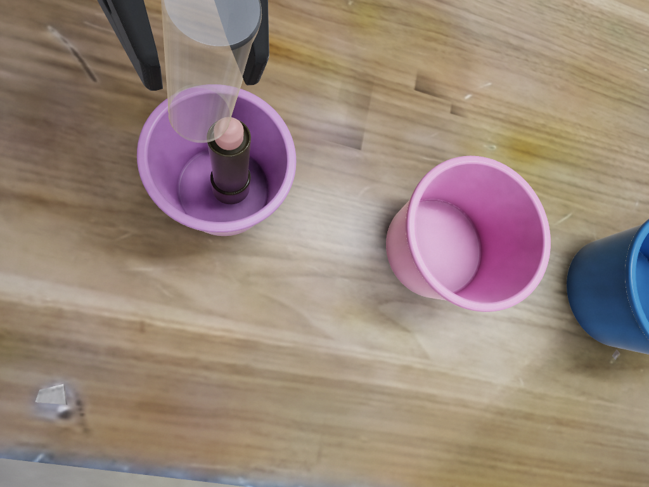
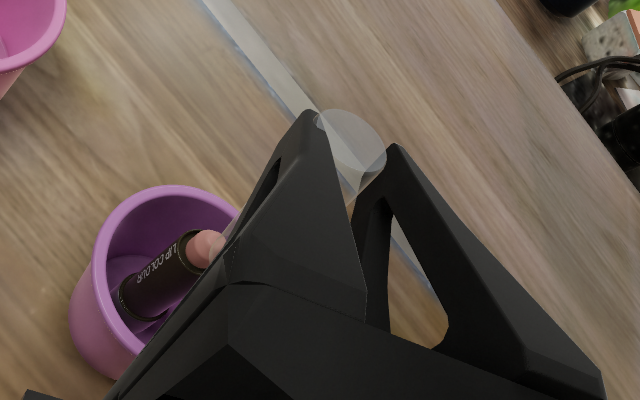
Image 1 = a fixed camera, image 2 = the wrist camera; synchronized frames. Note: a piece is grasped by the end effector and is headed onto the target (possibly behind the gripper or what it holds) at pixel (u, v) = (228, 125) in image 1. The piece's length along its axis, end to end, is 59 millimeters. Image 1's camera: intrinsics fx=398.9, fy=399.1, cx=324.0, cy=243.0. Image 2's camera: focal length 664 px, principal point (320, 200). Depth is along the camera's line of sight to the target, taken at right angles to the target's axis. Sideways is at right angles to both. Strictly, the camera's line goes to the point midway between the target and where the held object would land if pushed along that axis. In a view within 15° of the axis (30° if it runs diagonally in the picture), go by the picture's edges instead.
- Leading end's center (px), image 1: (200, 115)
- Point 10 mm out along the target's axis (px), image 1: (227, 110)
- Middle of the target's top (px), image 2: (217, 240)
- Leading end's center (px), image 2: (241, 264)
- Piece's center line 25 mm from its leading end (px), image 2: (283, 218)
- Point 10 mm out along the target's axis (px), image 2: (234, 227)
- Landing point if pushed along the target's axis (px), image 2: (238, 266)
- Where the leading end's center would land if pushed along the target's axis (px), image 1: (200, 117)
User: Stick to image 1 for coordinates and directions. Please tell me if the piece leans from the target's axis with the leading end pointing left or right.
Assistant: Left
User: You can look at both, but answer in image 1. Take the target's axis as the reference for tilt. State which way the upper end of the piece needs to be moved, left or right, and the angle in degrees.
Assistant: Left, 7 degrees
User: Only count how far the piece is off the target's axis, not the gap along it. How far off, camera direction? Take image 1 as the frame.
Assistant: 3.4 mm too far from the camera.
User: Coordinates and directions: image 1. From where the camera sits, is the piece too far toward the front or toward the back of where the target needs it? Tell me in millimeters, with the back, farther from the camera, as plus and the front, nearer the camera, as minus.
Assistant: +3.4 mm
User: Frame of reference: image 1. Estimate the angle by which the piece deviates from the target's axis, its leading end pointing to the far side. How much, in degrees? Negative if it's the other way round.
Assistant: 7
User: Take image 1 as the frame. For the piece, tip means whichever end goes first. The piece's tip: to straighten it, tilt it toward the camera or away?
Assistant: Toward, by 7°.
